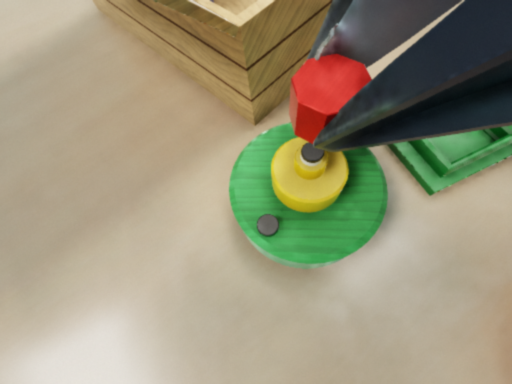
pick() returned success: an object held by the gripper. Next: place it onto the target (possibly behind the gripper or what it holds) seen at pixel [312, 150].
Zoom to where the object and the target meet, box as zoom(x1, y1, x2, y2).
zoom(250, 60, 400, 210)
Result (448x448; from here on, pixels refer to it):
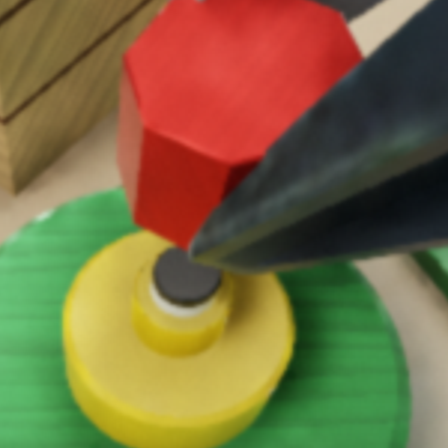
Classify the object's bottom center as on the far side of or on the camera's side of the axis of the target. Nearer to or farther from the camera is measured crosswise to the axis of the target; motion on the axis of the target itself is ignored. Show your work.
Bottom at [217, 176], target at [187, 271]
Gap along the axis ≈ 10.3 mm
Pushed straight on, it lands at [203, 234]
Its miss has a component of 39.2 px away from the camera
Scale that way ≈ 7.17 px/mm
Offset = 39.2 / 7.17 = 5.5 mm
Answer: far side
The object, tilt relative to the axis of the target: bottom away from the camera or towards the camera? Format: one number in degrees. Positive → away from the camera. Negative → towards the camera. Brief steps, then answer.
Bottom at [217, 176]
10 mm back along its center line: [235, 106]
If it were straight, that would be at [234, 105]
The difference has a component of 0.5 px towards the camera
At about 8.27 px/mm, that's 0.5 / 8.27 = 0.1 mm
Its upper end leans asin(0.1 / 10) = 1° that way, so its bottom points away from the camera
Answer: 1
